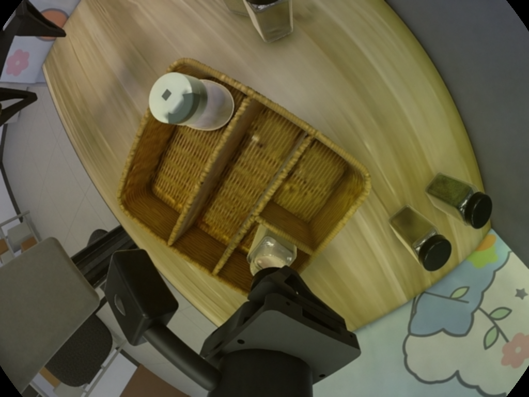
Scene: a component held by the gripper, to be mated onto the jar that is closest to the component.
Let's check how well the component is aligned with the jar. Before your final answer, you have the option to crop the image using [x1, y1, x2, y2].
[230, 230, 330, 330]
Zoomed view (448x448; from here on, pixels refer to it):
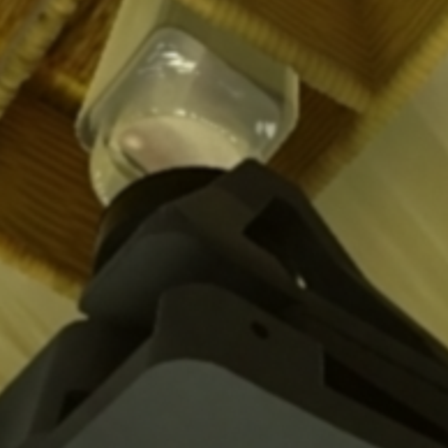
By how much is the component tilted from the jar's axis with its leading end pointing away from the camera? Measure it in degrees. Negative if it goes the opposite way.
0
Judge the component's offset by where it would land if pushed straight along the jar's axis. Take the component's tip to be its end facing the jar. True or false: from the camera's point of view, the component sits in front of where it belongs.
False
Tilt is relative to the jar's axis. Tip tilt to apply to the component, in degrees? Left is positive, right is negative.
-4°
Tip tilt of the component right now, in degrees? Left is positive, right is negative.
+4°
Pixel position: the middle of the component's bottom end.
[197, 244]
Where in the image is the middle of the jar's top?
[173, 178]
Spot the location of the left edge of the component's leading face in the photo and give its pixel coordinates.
[96, 231]
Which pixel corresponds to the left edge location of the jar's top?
[89, 163]
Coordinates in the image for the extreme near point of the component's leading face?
[212, 165]
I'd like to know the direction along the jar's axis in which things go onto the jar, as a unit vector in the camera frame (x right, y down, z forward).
[0.13, -0.30, 0.94]
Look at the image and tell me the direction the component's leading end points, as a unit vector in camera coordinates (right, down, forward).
[0.07, -0.31, 0.95]
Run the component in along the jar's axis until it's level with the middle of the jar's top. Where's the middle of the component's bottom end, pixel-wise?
[202, 211]
